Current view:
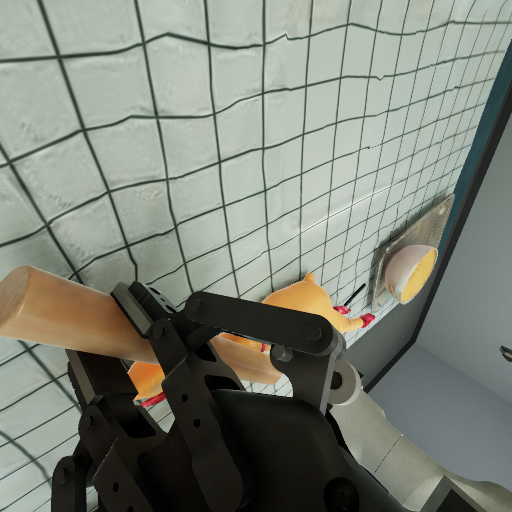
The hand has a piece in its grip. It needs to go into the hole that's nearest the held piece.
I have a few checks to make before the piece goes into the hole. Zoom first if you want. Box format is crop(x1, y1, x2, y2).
crop(160, 260, 370, 470)
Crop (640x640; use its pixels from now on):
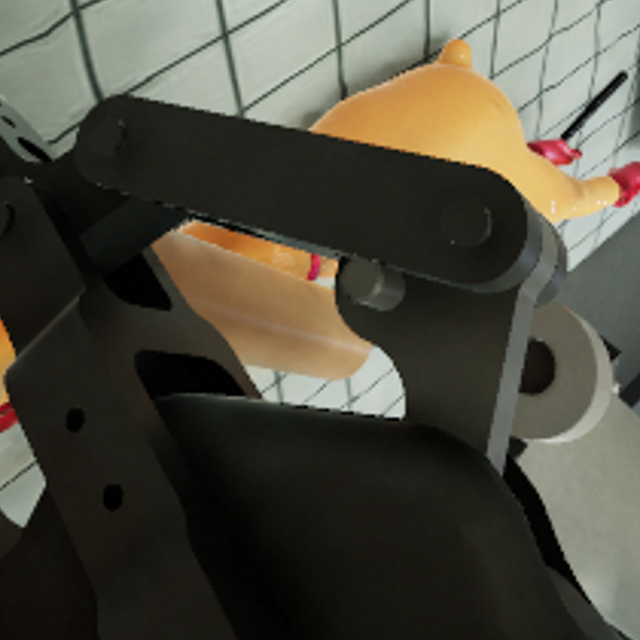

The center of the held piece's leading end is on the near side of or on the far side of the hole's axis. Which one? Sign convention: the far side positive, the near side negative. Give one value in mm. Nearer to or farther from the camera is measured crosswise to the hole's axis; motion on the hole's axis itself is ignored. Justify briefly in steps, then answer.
Leading end at (336, 336), hole at (528, 364)
Gap along the axis ≈ 234.6 mm
Pushed straight in, it lands at (536, 391)
Its miss has a component of 12.7 px to the near side
Scale that way ≈ 1.9 px/mm
Offset = 12.7 / 1.9 = 6.7 mm
=> -6.7

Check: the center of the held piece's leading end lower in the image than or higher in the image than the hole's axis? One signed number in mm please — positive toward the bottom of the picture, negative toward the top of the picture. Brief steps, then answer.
Leading end at (336, 336), hole at (528, 364)
Gap along the axis ≈ 234.6 mm
Pushed straight in, it lands at (536, 391)
Its miss has a component of 23.1 px toward the bottom of the picture
Scale that way ≈ 1.98 px/mm
Offset = 23.1 / 1.98 = 11.7 mm
=> +11.7

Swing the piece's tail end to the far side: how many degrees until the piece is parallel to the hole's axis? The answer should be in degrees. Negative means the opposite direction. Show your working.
If it were straight, the piece would be seen about 28° from end-on
It's seen about 25° from end-on
Its tail end leans 28 - 25 = 3° to the near side, so its leading end points to the far side
=> +3
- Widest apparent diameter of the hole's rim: 60 px
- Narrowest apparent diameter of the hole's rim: 53 px
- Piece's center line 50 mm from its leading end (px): (264, 316)
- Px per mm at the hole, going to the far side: 1.9
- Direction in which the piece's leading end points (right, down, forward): [0.45, 0.42, 0.78]
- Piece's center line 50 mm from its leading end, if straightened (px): (257, 314)
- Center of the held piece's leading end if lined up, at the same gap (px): (328, 295)
